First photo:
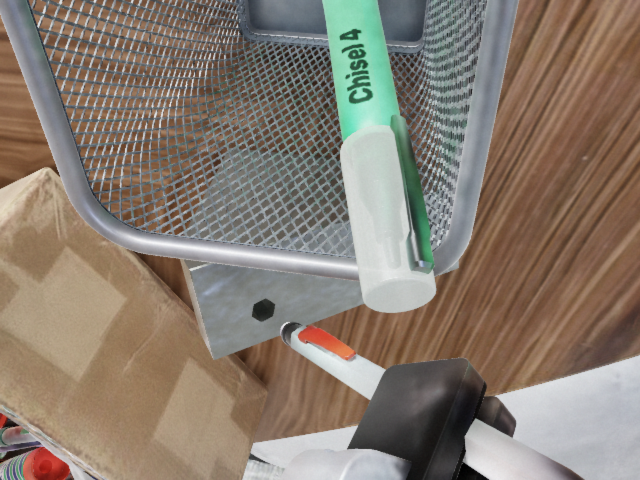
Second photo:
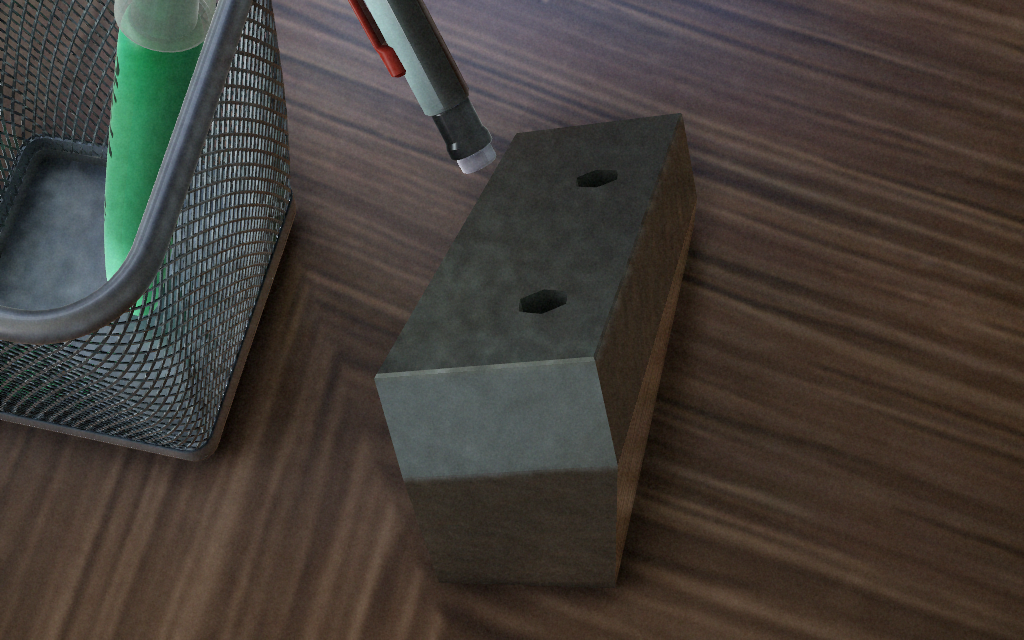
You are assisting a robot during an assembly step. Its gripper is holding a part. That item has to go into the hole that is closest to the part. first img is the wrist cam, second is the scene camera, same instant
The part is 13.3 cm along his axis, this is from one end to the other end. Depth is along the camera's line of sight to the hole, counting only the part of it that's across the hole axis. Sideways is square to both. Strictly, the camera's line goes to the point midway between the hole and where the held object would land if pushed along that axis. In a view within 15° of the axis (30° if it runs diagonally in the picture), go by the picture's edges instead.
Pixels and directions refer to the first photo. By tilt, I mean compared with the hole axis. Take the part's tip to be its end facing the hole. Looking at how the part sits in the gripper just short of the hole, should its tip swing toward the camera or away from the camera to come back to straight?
Its tip should swing 14° toward the camera.
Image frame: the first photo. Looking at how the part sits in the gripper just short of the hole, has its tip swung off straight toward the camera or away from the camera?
Its tip has swung 14° away from the camera.
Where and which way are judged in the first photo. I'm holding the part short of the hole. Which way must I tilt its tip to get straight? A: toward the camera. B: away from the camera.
A
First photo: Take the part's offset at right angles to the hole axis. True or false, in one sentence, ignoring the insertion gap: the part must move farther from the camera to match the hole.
True, it must move farther from the camera.
